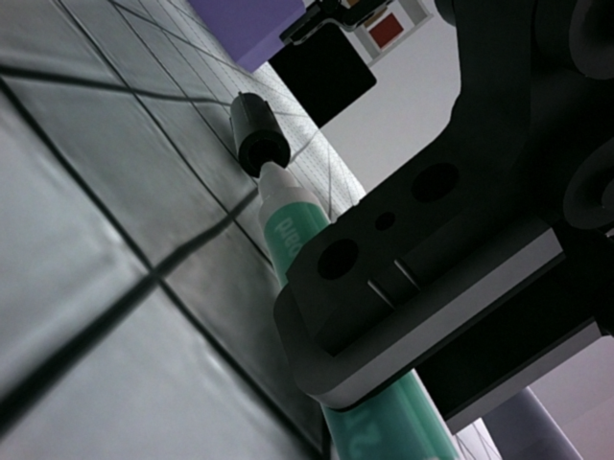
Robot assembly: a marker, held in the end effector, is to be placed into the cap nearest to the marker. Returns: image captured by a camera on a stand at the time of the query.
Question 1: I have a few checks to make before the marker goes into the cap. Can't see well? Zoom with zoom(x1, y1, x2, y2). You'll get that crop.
zoom(210, 140, 310, 240)
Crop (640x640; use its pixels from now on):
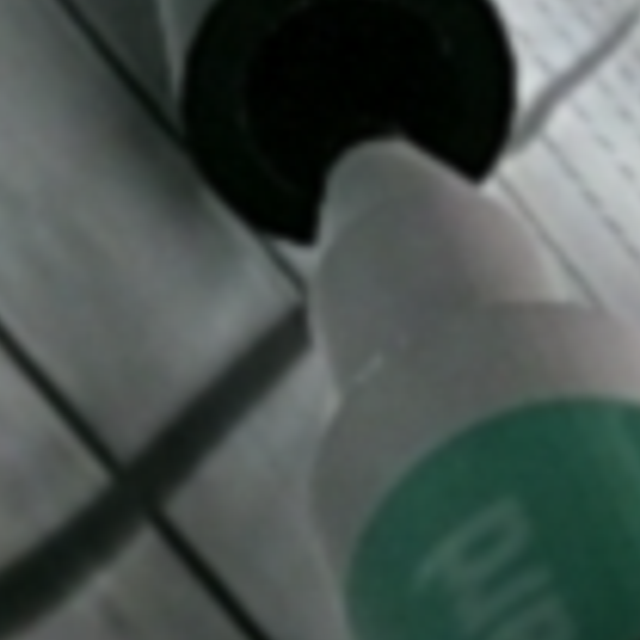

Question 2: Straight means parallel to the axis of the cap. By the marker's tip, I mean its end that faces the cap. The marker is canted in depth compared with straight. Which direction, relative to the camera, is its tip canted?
Toward the camera

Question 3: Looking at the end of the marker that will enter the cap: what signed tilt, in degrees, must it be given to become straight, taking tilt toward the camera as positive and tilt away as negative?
-3°

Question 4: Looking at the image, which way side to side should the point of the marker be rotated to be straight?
Right

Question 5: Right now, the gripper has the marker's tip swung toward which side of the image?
Left
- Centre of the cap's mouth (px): [352, 99]
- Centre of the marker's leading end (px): [365, 156]
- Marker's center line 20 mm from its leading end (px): [466, 381]
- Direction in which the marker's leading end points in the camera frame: [-0.26, -0.55, 0.79]
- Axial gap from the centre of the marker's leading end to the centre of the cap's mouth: 7.6 mm
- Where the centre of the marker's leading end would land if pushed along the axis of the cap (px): [341, 89]
